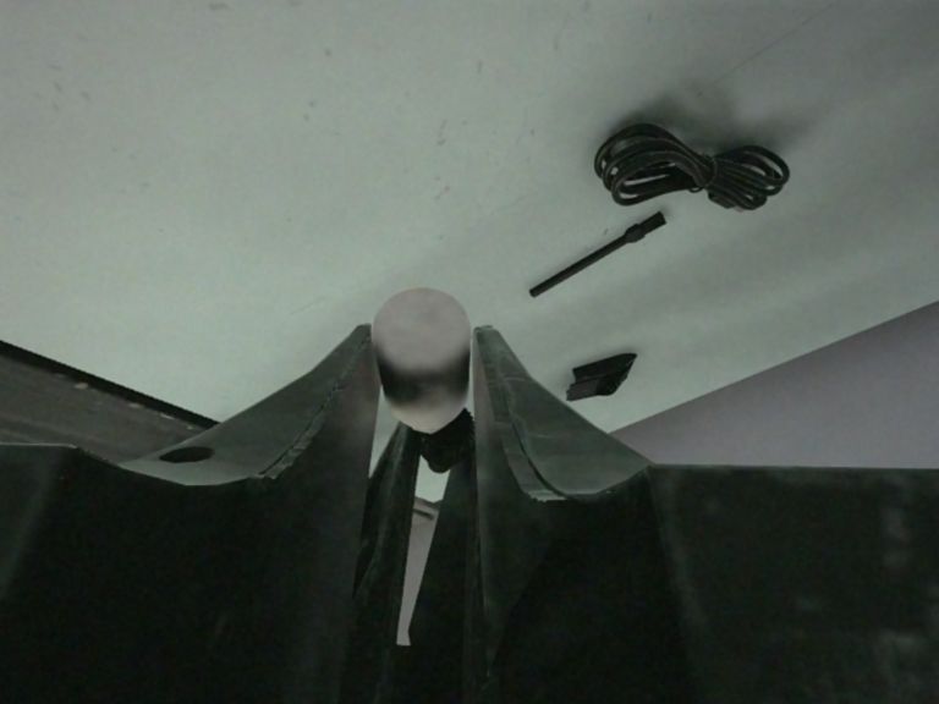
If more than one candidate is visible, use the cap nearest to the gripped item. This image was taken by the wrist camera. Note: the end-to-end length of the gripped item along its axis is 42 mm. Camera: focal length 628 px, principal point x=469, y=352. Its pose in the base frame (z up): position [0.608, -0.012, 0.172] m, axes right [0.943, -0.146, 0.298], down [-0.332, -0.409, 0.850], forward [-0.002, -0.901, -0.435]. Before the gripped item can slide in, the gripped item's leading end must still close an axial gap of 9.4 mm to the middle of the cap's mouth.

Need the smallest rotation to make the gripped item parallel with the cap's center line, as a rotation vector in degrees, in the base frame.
[-4, 0, -8]
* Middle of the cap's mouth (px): x=446, y=423
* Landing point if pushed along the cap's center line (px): x=425, y=429
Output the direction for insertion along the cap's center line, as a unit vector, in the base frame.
[-0.31, -0.94, 0.11]
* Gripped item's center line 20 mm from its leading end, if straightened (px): x=434, y=367
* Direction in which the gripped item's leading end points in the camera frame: [-0.02, 0.50, 0.87]
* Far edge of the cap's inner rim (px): x=450, y=402
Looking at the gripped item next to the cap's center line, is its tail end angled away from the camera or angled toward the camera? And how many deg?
7 degrees toward
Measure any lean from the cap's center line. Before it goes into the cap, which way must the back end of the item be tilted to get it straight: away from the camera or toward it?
The back end must be tilted 7° away from the camera.
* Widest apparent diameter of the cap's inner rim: 50 px
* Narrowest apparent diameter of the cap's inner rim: 43 px
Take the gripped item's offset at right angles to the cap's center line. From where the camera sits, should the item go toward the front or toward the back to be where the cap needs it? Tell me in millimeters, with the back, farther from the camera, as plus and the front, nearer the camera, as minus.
+2.9 mm
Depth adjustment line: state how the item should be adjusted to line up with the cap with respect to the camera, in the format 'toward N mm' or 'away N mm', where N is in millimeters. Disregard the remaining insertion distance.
away 2.9 mm
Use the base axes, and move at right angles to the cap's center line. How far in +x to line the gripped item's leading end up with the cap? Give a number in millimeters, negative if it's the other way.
5.7
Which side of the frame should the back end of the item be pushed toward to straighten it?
Right
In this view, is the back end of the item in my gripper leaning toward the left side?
Yes
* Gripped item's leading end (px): x=428, y=411
